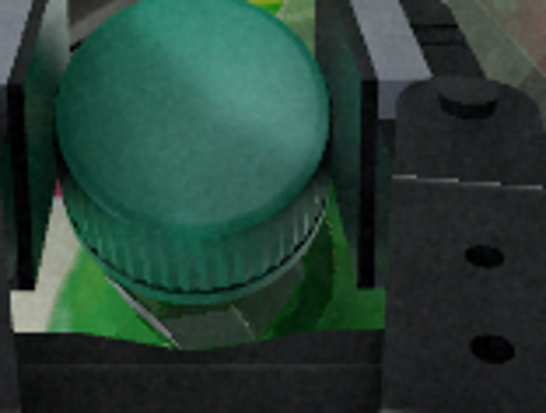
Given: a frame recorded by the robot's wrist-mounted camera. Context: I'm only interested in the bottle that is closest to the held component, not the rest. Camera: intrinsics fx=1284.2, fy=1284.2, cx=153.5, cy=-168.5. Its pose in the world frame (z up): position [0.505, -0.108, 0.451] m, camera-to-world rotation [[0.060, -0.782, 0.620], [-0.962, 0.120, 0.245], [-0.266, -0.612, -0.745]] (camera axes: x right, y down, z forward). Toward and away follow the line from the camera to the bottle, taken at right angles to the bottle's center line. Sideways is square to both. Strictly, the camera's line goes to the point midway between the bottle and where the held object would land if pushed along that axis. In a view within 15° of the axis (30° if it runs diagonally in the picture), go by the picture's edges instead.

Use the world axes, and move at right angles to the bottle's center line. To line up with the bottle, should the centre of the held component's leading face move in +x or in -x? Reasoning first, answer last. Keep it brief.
Move right ≈ -3.6 mm, along [0.53, -0.85, 0.00]
Move away from the camera ≈ 4.4 mm, along [0.85, 0.53, 0.00]
x: -3.6 × 0.53 + 4.4 × 0.85 = 1.8 mm
Answer: +x

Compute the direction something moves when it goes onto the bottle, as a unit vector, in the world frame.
[0.00, 0.00, -1.00]

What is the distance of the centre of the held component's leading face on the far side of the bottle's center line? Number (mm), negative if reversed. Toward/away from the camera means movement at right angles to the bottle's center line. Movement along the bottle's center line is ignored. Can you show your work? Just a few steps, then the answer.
Leading end at (194,171), bottle at (190,221)
Gap along the axis ≈ 19.0 mm
Pushed straight on, it lands at (230,232)
Its miss has a component of 32.0 px toward the camera
Scale that way ≈ 7.24 px/mm
Offset = 32.0 / 7.24 = 4.4 mm
Answer: -4.4

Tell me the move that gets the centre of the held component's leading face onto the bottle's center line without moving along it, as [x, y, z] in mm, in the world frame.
[1.8, 5.4, 0.0]

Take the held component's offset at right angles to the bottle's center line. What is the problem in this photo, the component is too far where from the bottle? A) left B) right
B

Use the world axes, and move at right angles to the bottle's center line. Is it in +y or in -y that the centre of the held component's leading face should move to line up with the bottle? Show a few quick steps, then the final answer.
Move right ≈ -3.6 mm, along [0.53, -0.85, 0.00]
Move away from the camera ≈ 4.4 mm, along [0.85, 0.53, 0.00]
y: -3.6 × -0.85 + 4.4 × 0.53 = 5.4 mm
Answer: +y

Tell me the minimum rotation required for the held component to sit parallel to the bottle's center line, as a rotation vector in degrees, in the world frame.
[-13, -2, 0]

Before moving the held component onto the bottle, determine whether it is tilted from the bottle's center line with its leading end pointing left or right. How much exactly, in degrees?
12° left

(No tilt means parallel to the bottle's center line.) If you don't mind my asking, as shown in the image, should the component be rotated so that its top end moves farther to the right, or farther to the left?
Its top end should move 12° farther to the left.

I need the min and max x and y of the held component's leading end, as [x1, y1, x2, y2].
[61, 55, 328, 305]

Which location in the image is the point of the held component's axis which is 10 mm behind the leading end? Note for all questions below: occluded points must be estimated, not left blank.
(193,131)

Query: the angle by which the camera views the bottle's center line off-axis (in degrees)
26

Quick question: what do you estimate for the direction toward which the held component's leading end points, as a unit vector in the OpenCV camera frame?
[0.04, 0.65, 0.76]

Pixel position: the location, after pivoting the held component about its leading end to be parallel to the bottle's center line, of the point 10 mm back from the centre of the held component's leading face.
(172,134)

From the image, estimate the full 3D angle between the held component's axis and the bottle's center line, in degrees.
13
